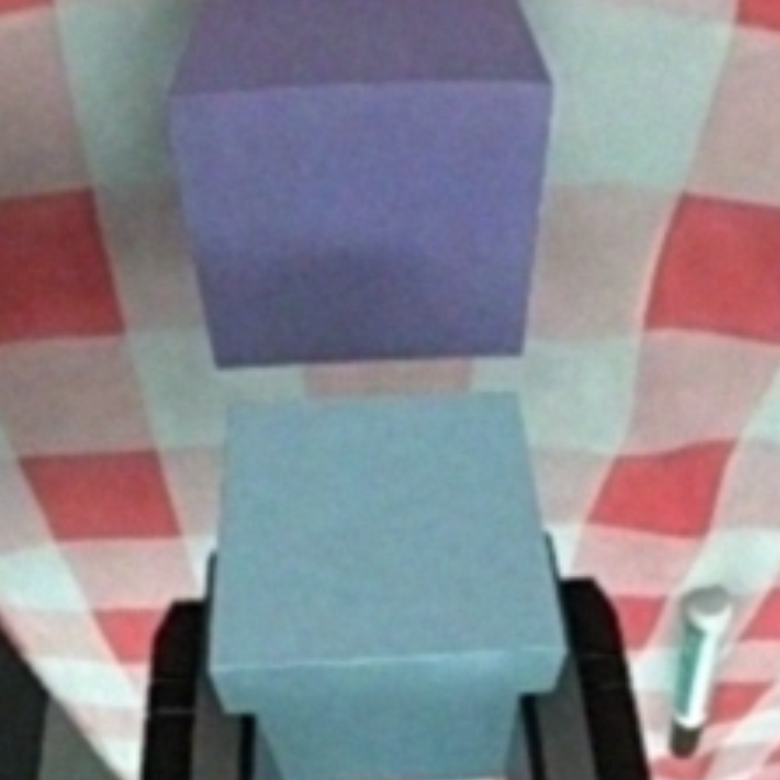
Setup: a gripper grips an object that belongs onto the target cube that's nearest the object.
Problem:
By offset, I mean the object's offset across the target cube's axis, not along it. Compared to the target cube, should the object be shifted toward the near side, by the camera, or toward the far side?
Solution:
Toward the near side, 17.6 mm.
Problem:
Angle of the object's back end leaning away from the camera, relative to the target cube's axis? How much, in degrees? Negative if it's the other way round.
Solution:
-1
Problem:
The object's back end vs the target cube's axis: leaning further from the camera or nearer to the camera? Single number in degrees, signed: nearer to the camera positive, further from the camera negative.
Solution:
1
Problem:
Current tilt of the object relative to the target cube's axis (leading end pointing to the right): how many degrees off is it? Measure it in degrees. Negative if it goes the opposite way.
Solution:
-1
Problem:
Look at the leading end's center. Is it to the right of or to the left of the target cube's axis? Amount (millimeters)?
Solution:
0.4 mm right
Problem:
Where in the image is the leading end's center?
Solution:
x=376, y=487
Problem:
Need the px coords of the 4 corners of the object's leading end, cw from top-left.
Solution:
x=228, y=402, x=518, y=389, x=494, y=555, x=263, y=567
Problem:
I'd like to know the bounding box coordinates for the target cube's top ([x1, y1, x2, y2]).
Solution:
[160, 83, 558, 373]
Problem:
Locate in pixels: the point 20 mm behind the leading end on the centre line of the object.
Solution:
x=384, y=615
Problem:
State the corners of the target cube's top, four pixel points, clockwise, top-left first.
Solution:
x=160, y=99, x=558, y=83, x=523, y=360, x=214, y=373
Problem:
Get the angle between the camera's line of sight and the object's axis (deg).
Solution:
51
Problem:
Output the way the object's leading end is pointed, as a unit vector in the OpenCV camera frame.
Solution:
[-0.08, -0.82, 0.56]
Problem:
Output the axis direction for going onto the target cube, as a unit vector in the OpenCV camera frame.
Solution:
[-0.07, -0.83, 0.55]
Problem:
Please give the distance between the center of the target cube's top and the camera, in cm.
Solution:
13.1 cm
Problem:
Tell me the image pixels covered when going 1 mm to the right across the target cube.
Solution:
7.0
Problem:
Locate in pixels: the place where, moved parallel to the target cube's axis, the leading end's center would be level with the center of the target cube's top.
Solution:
x=369, y=330
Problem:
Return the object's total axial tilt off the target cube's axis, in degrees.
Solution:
1
